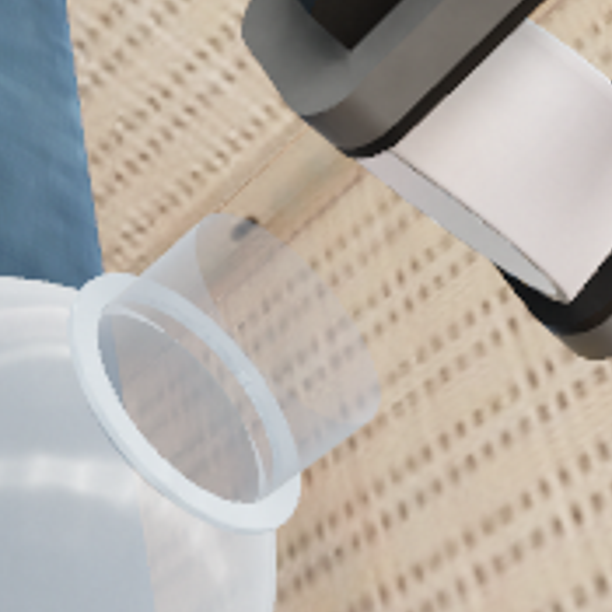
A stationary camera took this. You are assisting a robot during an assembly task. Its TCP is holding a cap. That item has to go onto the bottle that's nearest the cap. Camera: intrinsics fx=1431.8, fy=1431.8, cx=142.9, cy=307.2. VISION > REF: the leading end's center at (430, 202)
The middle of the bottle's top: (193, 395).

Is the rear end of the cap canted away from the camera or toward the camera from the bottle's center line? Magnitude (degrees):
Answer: away, 22 deg

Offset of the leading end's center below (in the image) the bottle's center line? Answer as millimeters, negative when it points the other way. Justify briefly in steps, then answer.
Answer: Leading end at (430, 202), bottle at (193, 395)
Gap along the axis ≈ 31.6 mm
Pushed straight on, it lands at (191, 398)
Its miss has a component of 1.6 px down in the image
Scale that way ≈ 10.0 px/mm
Offset = 1.6 / 10.0 = 0.2 mm
Final answer: +0.2

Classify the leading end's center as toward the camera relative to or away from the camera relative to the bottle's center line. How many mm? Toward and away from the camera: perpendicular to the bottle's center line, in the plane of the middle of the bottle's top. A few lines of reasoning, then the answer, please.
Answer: Leading end at (430, 202), bottle at (193, 395)
Gap along the axis ≈ 31.6 mm
Pushed straight on, it lands at (191, 398)
Its miss has a component of 3.0 px toward the camera
Scale that way ≈ 4.73 px/mm
Offset = 3.0 / 4.73 = 0.6 mm
Final answer: toward, 0.6 mm
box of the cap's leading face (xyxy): [297, 101, 569, 303]
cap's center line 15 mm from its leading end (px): (535, 67)
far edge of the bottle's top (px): (245, 352)
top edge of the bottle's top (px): (94, 275)
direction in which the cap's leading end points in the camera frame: [-0.60, 0.79, 0.09]
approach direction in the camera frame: [-0.66, 0.59, 0.46]
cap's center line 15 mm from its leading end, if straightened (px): (564, 92)
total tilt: 25 deg
